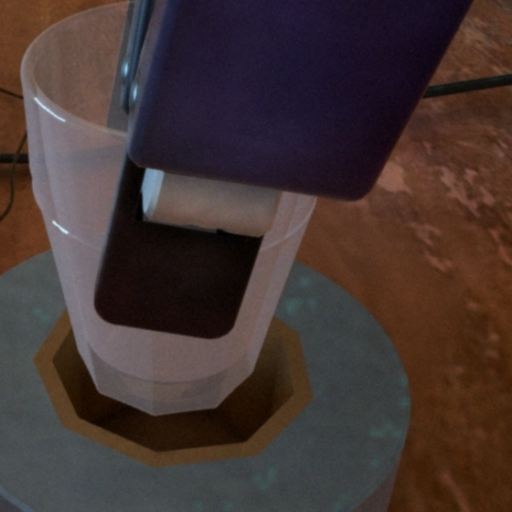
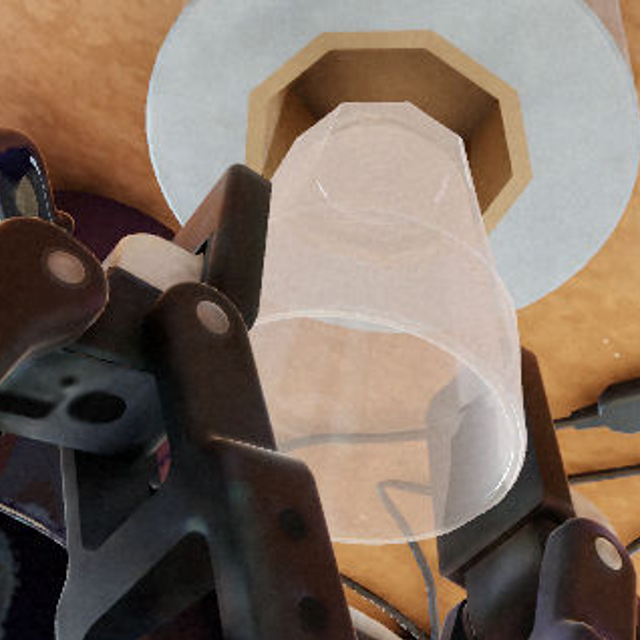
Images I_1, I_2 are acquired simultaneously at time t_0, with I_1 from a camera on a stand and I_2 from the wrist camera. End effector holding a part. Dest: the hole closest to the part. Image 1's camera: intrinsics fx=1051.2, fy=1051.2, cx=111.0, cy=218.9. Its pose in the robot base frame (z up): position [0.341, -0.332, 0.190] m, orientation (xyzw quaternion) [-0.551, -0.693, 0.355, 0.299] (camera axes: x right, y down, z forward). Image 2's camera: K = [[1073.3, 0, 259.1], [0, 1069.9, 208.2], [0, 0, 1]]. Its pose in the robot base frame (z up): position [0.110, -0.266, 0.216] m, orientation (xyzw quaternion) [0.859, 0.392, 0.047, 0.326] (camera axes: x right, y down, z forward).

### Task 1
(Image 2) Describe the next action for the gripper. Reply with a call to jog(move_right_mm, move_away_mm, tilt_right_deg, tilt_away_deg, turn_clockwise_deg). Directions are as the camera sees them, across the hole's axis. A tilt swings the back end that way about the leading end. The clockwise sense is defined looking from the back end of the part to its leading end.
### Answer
jog(0.0, -1.9, 0, -2, 0)
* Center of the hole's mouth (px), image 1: [173, 362]
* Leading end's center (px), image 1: [166, 355]
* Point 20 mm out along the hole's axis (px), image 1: [179, 282]
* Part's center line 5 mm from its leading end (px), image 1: [167, 336]
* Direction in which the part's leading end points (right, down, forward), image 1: [0.00, 0.81, 0.58]
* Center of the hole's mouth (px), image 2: [383, 156]
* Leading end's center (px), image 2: [380, 172]
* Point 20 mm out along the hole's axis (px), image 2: [373, 220]
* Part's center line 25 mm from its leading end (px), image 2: [367, 259]
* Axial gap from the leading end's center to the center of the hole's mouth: 3 mm
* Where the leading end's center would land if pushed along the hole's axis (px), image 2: [381, 164]
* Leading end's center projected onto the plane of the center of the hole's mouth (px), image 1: [165, 365]
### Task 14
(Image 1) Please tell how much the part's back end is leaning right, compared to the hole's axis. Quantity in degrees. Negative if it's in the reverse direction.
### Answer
-1
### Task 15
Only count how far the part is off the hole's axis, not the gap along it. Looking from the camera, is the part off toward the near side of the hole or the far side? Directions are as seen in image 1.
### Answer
Near side
